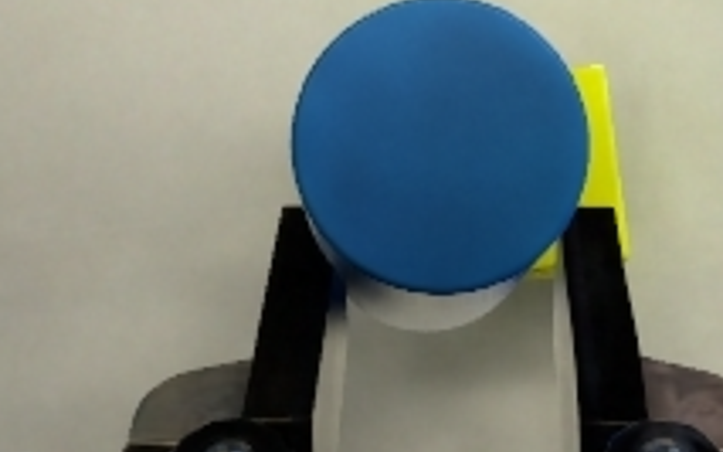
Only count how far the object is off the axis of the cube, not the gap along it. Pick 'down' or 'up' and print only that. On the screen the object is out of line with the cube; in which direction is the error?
down

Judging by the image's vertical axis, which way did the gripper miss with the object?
Down

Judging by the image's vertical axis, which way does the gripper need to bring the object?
Up

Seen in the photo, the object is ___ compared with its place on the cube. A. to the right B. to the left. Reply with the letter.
B
